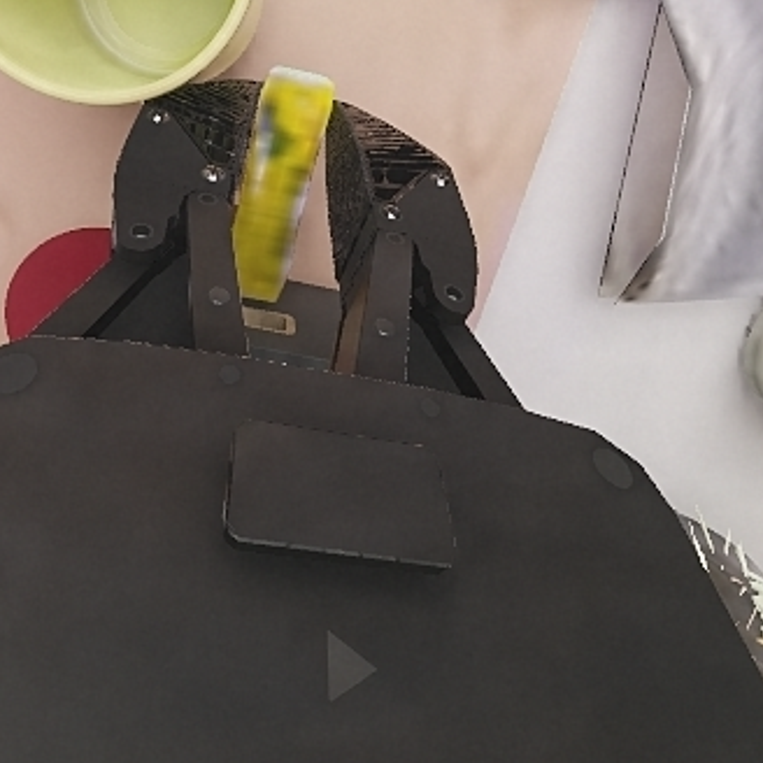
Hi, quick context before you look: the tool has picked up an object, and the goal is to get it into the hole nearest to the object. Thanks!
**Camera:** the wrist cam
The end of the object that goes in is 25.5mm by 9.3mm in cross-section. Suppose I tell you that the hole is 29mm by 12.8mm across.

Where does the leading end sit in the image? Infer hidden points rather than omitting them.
(250, 292)
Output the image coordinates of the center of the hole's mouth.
(249, 316)
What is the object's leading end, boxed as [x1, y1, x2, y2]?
[222, 281, 277, 304]
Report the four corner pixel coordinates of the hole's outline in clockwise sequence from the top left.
(213, 301), (285, 316), (286, 331), (210, 317)
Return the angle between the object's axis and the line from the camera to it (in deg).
51 degrees
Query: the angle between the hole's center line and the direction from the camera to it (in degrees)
64 degrees
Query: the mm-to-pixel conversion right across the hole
2.6
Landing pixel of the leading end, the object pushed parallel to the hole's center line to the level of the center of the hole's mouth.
(248, 300)
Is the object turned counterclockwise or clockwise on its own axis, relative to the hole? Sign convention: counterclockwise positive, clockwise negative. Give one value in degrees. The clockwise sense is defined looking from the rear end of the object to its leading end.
1
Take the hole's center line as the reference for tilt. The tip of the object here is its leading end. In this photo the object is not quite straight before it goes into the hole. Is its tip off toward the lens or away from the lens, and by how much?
Away from the lens, 15°
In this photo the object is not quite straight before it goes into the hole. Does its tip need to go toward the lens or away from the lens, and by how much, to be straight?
Toward the lens, 15°
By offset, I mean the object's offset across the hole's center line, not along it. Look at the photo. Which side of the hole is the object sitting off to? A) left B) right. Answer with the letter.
A
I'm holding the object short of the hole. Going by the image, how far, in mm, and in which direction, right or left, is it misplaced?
1.7 mm, left
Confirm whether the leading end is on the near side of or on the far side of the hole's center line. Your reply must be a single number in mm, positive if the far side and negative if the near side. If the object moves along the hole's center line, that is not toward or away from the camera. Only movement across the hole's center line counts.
14.0
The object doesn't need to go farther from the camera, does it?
No, it doesn't.
